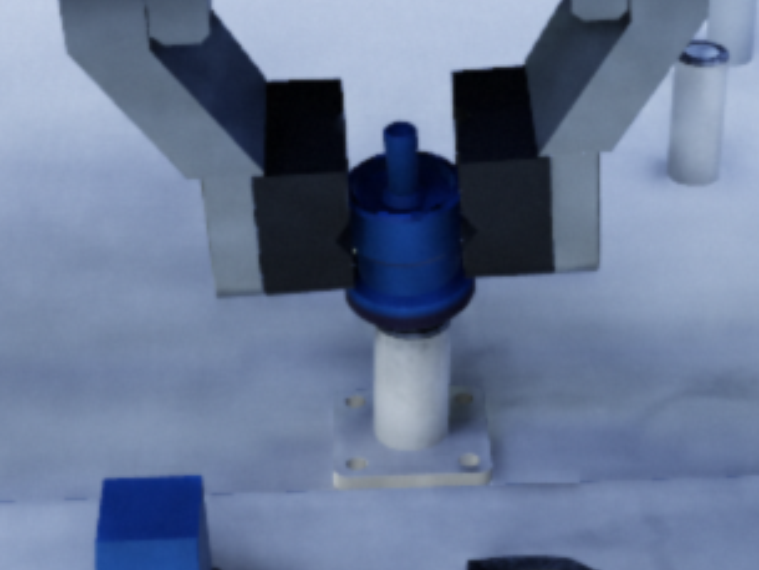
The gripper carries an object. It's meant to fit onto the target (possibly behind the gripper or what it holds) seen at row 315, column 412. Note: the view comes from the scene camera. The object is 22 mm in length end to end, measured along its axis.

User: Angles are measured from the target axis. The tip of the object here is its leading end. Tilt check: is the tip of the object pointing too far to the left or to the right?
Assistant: right
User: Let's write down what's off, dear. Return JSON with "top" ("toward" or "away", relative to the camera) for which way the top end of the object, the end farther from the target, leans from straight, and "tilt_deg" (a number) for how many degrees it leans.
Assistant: {"top": "toward", "tilt_deg": 7.7}
